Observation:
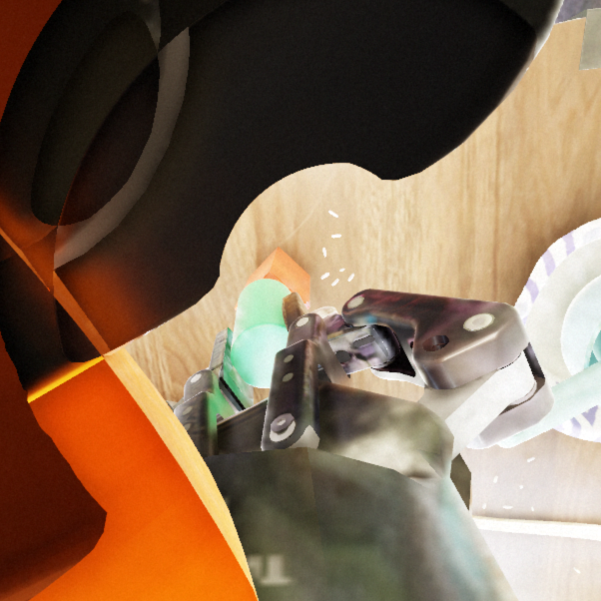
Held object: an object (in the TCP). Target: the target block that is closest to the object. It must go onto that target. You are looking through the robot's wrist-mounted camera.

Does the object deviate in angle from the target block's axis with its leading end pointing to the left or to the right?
Left
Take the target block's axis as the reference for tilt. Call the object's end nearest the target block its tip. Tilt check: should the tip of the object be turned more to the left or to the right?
right
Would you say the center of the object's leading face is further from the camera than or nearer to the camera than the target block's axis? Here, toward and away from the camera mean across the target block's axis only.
Nearer
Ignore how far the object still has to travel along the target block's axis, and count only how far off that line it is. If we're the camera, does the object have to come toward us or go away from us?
away from us
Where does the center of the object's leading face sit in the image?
(265,304)
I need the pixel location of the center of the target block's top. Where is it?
(271,308)
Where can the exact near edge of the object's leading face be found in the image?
(272,278)
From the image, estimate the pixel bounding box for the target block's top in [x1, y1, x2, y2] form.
[233, 270, 310, 343]
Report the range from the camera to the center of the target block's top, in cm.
23.1 cm
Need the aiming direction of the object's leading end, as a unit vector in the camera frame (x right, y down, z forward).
[-0.03, -0.38, 0.92]
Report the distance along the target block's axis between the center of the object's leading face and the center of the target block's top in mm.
3.9 mm
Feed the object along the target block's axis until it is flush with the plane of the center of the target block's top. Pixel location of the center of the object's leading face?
(266,302)
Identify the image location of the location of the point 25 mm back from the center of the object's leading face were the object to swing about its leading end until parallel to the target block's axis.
(260,322)
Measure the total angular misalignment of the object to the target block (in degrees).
7 degrees
